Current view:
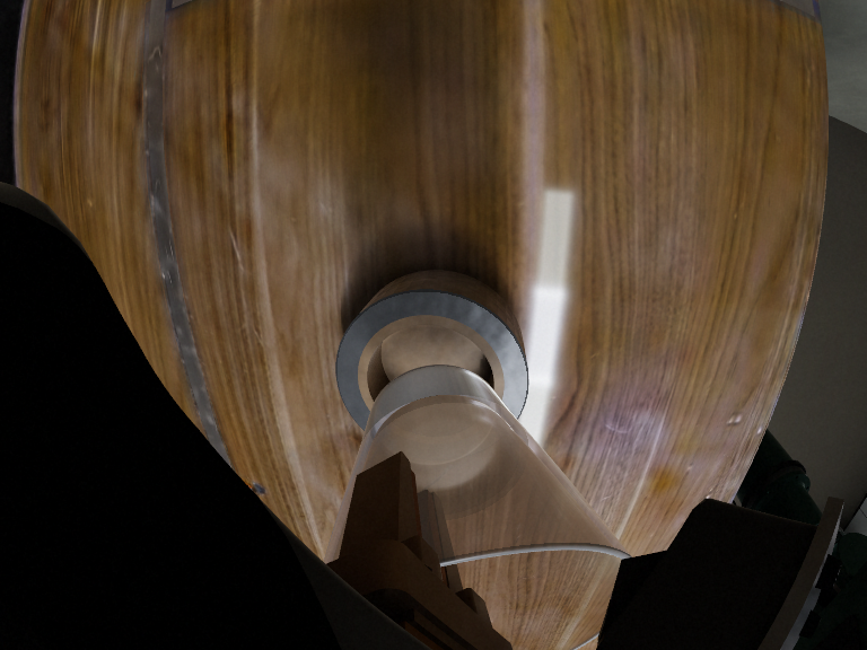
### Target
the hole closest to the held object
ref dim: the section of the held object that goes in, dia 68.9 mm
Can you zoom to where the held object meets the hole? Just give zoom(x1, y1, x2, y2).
zoom(230, 240, 640, 650)
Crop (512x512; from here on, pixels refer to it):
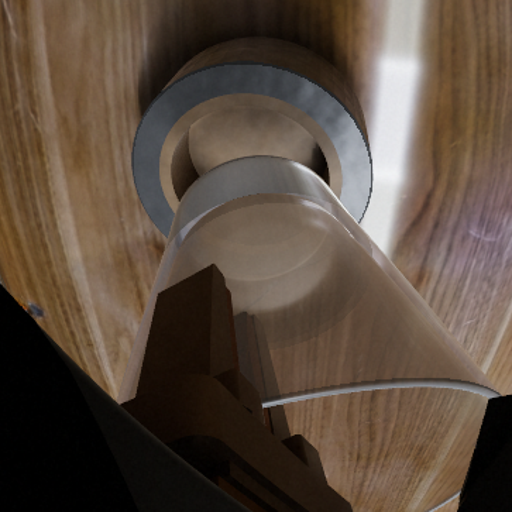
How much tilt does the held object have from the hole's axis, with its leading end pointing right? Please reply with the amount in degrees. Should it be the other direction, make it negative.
-14
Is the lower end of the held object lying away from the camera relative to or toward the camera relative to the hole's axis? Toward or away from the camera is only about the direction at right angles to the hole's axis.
toward
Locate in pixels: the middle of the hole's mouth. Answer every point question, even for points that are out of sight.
[248, 181]
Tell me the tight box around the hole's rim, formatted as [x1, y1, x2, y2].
[171, 106, 329, 245]
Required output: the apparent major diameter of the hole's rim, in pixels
160
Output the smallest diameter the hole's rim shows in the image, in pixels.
137
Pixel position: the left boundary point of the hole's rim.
[171, 161]
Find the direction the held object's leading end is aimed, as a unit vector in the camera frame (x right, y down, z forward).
[-0.11, -0.40, 0.91]
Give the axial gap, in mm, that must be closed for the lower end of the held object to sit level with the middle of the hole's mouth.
40.0 mm
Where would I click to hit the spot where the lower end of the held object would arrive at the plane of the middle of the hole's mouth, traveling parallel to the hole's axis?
[267, 171]
